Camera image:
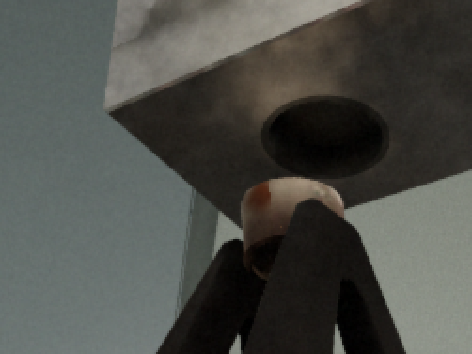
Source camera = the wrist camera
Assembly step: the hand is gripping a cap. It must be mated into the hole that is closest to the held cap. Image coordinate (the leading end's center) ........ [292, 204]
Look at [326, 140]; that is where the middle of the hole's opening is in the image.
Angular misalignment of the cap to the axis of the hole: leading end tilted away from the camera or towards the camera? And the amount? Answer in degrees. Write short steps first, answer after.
If it were straight, the cap would be seen about 56° from end-on
It's seen about 60° from end-on
Its back end leans 60 - 56 = 4° away from the camera, so its leading end points towards the camera
Answer: 4 degrees towards
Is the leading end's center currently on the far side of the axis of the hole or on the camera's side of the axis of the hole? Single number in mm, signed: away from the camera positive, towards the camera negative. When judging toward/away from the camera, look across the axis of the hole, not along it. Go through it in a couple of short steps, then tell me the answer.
Leading end at [292, 204], hole at [326, 140]
Gap along the axis ≈ 18.7 mm
Pushed straight in, it lands at [291, 127]
Its miss has a component of 14.0 px towards the camera
Scale that way ≈ 3.13 px/mm
Offset = 14.0 / 3.13 = 4.5 mm
Answer: -4.5
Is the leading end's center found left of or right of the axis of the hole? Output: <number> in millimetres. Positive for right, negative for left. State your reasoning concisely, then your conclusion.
Leading end at [292, 204], hole at [326, 140]
Gap along the axis ≈ 18.7 mm
Pushed straight in, it lands at [291, 127]
Its miss has a component of 34.3 px left
Scale that way ≈ 4.87 px/mm
Offset = 34.3 / 4.87 = 7.0 mm
Answer: -7.0
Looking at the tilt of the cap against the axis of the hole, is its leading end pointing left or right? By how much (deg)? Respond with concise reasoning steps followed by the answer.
Leading end at [292, 204]
10 mm back along its center line: [294, 250]
If it were straight, that would be at [293, 248]
The difference has a component of 0.6 px right
At about 5.39 px/mm, that's 0.6 / 5.39 = 0.1 mm
Its back end leans asin(0.1 / 10) = 1° that way, so its leading end points left
Answer: 1 degree left
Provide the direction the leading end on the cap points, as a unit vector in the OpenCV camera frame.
[-0.04, -0.90, 0.43]
